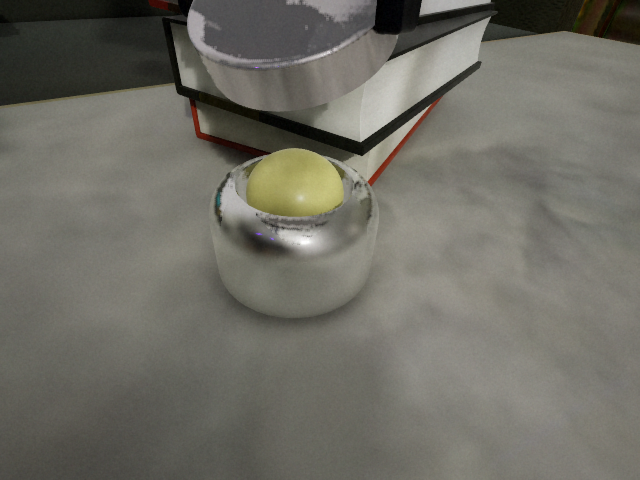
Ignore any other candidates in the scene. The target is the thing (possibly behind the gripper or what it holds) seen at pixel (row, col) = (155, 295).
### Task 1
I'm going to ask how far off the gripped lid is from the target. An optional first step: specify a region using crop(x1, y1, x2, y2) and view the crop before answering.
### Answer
crop(160, 0, 430, 270)
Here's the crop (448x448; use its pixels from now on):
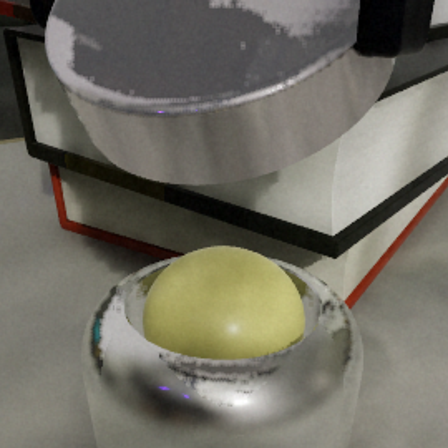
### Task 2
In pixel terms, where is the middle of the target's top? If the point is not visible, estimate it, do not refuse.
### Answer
[224, 257]
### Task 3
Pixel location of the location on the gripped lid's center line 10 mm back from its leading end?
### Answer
[219, 12]
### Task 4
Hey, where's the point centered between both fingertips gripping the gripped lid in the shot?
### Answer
[219, 72]
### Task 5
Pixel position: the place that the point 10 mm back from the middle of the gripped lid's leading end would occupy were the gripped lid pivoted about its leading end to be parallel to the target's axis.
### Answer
[232, 3]
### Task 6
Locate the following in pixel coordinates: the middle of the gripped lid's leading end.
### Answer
[232, 64]
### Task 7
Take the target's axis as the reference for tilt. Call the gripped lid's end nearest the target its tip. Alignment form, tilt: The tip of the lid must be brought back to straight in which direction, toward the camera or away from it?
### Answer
The tip must be brought back 23° toward the camera.
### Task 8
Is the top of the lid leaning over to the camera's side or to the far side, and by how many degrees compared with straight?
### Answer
To the camera's side, 23 degrees.
